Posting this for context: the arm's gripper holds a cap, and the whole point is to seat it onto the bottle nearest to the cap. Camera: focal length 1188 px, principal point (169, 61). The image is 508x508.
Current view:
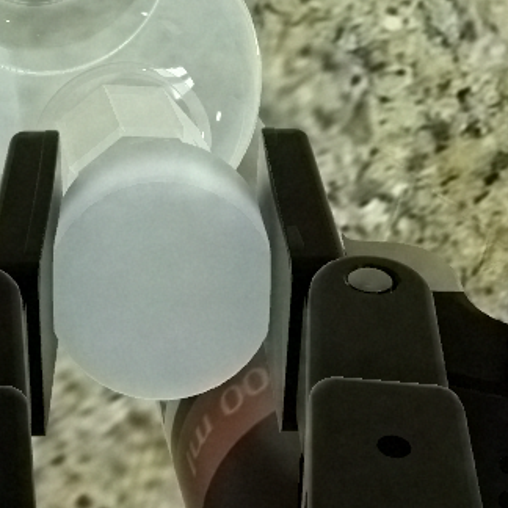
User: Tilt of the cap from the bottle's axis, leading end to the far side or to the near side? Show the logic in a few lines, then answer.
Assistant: If it were straight, the cap would be seen about 31° from end-on
It's seen about 19° from end-on
Its back end leans 31 - 19 = 12° to the near side, so its leading end points to the far side
Answer: Far side
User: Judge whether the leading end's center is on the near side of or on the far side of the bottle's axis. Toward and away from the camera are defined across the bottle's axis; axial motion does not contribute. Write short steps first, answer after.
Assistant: Leading end at (159, 243), bottle at (143, 199)
Gap along the axis ≈ 9.6 mm
Pushed straight on, it lands at (146, 211)
Its miss has a component of 11.8 px to the far side
Scale that way ≈ 6.19 px/mm
Offset = 11.8 / 6.19 = 1.9 mm
Answer: Far side
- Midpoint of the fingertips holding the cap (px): (158, 194)
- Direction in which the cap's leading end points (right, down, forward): [-0.03, -0.18, 0.98]
